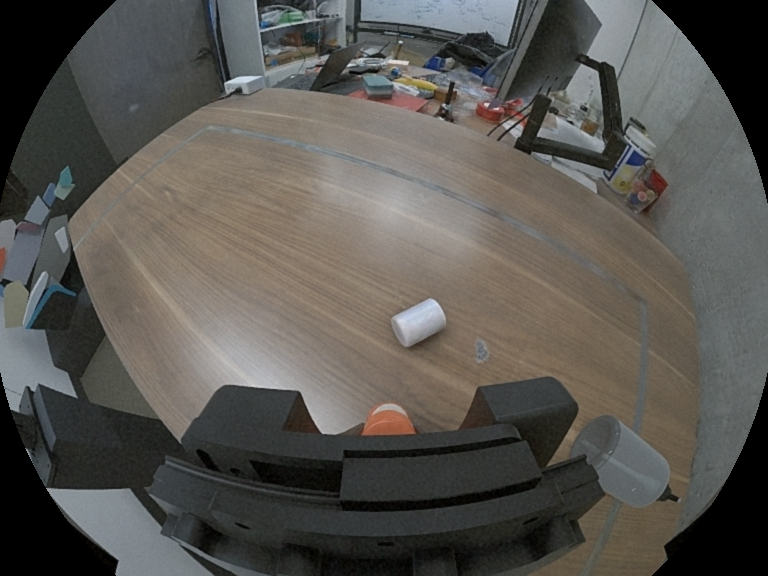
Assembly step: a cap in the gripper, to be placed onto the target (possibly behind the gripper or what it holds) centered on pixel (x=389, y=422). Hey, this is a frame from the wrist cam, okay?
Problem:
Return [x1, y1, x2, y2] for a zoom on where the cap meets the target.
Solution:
[330, 390, 440, 500]
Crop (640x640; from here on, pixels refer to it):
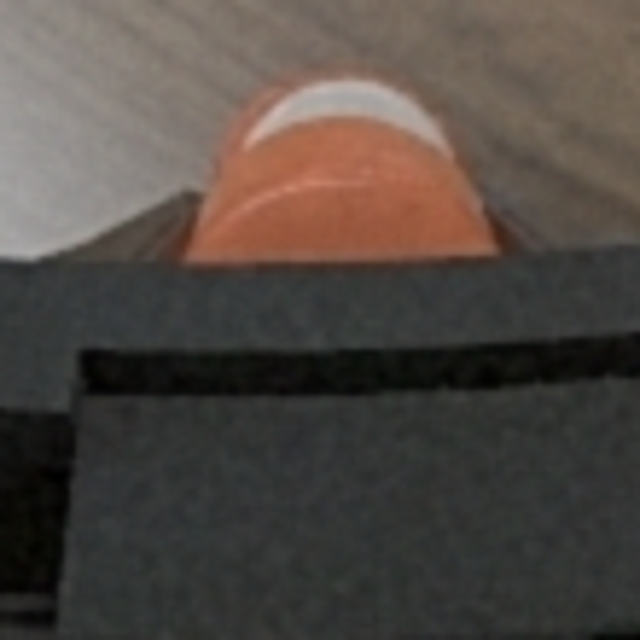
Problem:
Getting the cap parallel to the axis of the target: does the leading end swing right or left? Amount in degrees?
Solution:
Can't tell exactly from this view: somewhere between 27° left and 40° right. I'd look again from closer, or from another side.
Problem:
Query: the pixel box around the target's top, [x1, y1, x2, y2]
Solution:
[235, 79, 459, 294]
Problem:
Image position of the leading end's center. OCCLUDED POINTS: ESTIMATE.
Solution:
[342, 253]
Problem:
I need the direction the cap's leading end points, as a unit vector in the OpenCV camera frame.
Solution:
[0.02, 0.29, 0.96]
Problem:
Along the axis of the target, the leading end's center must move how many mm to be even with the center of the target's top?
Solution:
Hard to tell from nearly end-on: roughly 2 to 20 mm. A look from the side would help.
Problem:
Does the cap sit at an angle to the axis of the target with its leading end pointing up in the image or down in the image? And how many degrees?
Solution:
Unclear from this view: probably between 74° up and 5° up. I'd look again from closer, or from another side.
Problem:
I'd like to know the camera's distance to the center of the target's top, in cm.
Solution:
16.5 cm
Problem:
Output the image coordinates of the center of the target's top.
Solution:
[347, 187]
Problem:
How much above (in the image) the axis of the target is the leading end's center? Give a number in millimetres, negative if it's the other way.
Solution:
-7
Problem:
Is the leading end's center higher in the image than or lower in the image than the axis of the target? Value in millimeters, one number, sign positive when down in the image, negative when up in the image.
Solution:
7
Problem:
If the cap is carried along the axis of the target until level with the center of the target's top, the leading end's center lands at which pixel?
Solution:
[334, 251]
